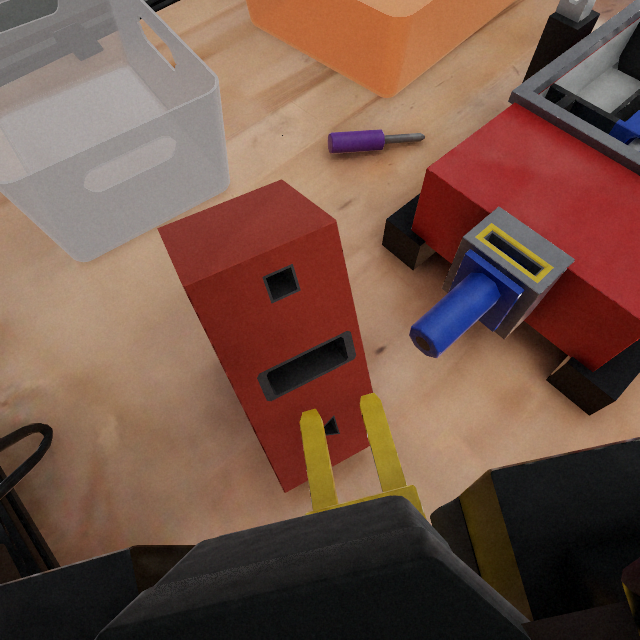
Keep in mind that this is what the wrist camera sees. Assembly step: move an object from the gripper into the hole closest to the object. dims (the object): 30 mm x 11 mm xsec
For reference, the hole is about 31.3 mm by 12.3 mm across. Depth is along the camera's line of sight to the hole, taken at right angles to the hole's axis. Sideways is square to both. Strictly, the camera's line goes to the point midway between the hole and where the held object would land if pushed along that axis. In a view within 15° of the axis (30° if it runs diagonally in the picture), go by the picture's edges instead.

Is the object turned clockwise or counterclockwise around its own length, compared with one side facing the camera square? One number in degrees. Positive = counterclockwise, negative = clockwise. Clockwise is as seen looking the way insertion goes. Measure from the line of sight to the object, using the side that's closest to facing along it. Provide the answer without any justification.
4.2
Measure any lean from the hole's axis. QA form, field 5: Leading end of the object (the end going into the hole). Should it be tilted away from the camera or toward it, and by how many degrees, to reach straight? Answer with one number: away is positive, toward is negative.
3.7°
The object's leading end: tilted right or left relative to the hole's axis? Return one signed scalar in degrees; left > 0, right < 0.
-18.8
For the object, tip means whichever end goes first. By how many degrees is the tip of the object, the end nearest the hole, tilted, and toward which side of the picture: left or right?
18.8° to the right
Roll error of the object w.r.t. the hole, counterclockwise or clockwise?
counterclockwise
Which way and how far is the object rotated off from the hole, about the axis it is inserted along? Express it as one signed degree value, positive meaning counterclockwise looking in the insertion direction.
+3.1°
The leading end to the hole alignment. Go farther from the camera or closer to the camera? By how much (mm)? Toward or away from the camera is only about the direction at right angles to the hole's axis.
6 mm farther
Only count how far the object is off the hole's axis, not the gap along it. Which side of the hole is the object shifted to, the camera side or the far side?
The camera side, 6 mm.
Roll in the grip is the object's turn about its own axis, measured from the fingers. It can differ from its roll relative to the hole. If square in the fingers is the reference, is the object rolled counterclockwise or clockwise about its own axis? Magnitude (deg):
1.0° counterclockwise
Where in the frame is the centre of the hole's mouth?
(308, 366)
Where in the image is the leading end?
(338, 403)
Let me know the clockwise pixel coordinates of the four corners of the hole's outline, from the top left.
(265, 373), (342, 335), (348, 359), (275, 396)
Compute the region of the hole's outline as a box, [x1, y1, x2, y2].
[265, 335, 348, 396]
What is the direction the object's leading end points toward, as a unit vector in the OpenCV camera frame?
[-0.16, -0.70, 0.70]
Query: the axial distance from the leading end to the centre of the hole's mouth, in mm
27
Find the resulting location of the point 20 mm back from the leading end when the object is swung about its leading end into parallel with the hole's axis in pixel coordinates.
(370, 448)
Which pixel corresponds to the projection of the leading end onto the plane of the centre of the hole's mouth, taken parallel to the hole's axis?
(304, 355)
